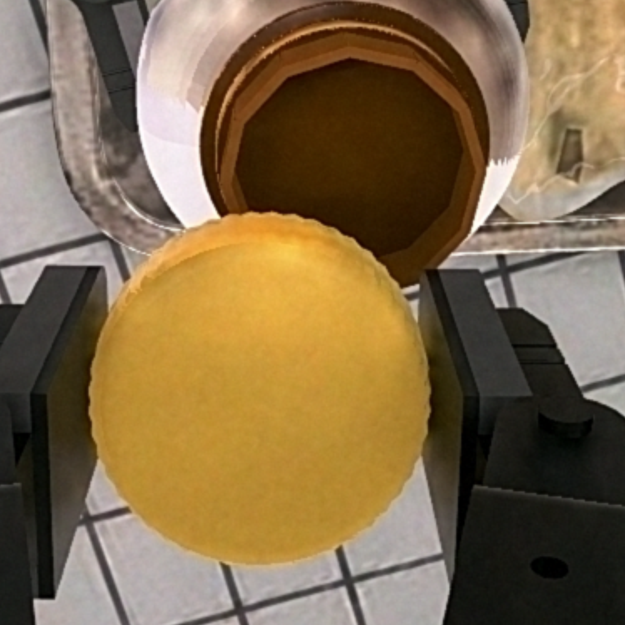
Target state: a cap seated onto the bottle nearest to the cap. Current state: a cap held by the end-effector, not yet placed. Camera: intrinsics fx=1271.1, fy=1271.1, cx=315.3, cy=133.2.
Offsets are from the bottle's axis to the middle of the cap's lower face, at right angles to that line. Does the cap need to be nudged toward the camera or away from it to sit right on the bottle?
Toward it
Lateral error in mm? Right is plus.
-14.5 mm
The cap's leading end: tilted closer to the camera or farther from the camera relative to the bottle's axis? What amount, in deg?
9° farther
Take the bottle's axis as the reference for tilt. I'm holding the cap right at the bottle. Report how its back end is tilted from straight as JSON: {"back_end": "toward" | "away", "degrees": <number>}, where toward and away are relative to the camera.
{"back_end": "toward", "degrees": 9}
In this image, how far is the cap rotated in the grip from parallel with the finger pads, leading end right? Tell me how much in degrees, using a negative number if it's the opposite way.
0
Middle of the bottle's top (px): [354, 177]
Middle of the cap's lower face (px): [261, 371]
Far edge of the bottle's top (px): [368, 301]
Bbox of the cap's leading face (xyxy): [98, 210, 423, 528]
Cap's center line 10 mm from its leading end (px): [260, 396]
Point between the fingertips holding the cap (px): [262, 359]
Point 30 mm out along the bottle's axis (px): [376, 259]
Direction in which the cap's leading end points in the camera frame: [-0.03, -0.10, 0.99]
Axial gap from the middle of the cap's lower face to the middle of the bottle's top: 12.4 mm
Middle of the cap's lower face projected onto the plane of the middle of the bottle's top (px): [260, 330]
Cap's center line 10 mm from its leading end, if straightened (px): [262, 409]
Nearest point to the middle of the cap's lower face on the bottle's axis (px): [362, 208]
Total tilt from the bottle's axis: 9°
